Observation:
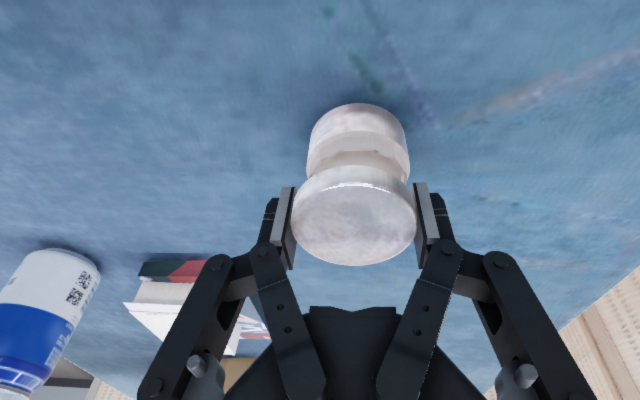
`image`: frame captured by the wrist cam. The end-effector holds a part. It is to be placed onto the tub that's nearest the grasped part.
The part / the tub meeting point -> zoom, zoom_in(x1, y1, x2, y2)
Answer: zoom_in(210, 60, 410, 260)
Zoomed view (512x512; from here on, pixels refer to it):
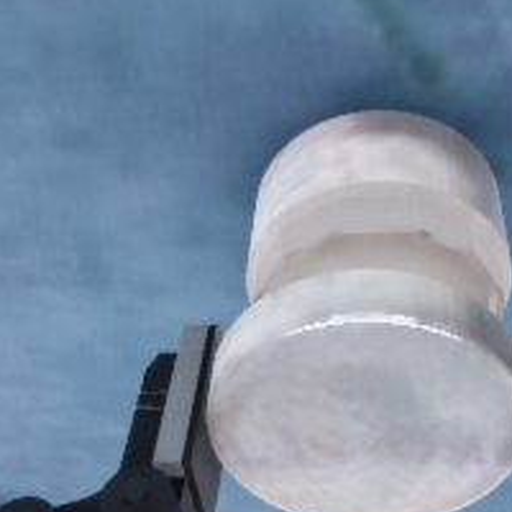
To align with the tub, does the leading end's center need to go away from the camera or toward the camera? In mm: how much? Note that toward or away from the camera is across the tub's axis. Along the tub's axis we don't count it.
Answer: away, 3.2 mm
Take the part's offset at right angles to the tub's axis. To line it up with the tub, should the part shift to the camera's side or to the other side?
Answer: the other side
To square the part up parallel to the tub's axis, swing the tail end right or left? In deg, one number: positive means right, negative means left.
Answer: 0
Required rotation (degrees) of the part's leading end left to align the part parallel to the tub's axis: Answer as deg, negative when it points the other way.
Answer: 0
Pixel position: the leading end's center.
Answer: (366, 385)
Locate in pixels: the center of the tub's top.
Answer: (377, 321)
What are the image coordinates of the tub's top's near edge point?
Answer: (377, 223)
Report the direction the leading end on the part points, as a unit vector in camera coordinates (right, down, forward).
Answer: [0.07, -0.70, 0.71]
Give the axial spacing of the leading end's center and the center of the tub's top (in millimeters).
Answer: 20.0 mm
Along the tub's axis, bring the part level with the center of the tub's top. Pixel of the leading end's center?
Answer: (366, 310)
